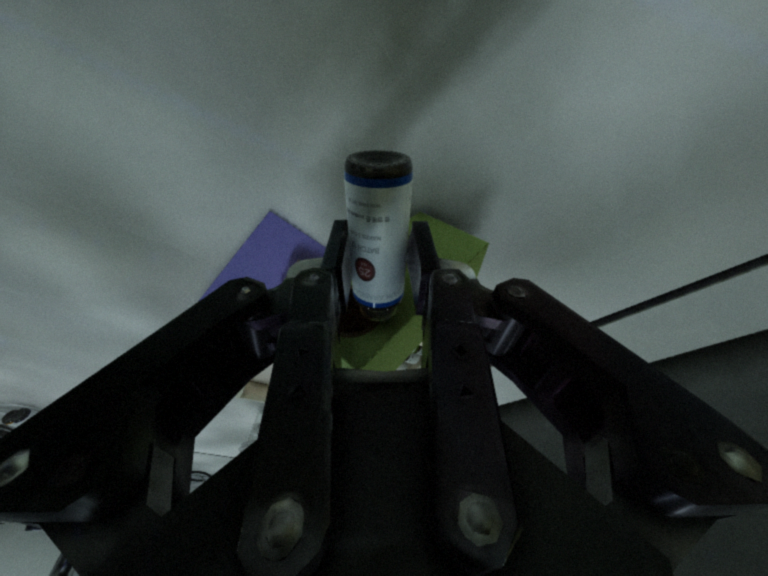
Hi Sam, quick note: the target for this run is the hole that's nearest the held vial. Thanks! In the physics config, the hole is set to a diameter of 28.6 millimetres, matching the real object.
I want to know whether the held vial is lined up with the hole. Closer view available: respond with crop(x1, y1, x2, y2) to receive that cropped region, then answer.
crop(280, 80, 570, 370)
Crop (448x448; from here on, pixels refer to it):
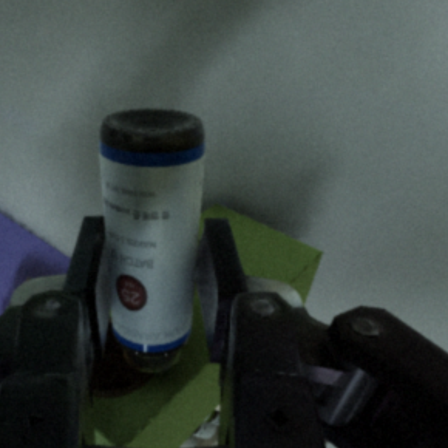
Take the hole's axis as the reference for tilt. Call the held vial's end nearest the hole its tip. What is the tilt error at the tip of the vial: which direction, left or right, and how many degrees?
Left, 1.9°
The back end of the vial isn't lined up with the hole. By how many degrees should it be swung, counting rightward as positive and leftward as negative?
-1.9°
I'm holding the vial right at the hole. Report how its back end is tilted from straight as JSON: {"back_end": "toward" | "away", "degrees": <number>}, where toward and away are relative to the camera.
{"back_end": "away", "degrees": 8.6}
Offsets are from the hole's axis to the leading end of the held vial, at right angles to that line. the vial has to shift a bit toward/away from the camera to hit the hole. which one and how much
away, 4.5 mm
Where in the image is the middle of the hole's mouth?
(109, 354)
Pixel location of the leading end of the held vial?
(152, 352)
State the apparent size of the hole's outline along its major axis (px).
86 px
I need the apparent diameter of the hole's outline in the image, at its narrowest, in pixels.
67 px
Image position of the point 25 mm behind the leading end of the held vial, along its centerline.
(152, 288)
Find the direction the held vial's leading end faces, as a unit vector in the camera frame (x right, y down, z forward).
[-0.01, 0.78, 0.63]
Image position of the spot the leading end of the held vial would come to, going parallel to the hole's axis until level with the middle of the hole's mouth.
(152, 361)
